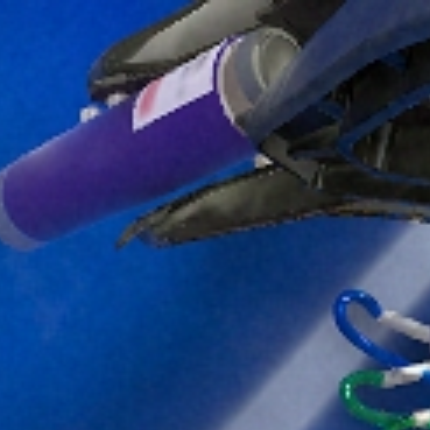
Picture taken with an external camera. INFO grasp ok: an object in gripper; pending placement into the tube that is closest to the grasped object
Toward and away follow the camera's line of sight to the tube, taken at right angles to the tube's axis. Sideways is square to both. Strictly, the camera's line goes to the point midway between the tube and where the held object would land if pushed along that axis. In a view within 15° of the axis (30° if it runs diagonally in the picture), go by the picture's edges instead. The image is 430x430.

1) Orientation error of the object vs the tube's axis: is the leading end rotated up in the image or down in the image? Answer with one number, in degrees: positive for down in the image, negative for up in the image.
-5
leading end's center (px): [262, 73]
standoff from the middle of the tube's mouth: 2.4 mm
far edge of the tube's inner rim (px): [291, 74]
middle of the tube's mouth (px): [260, 91]
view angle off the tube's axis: 42 degrees
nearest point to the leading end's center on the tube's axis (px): [273, 84]
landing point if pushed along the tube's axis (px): [249, 80]
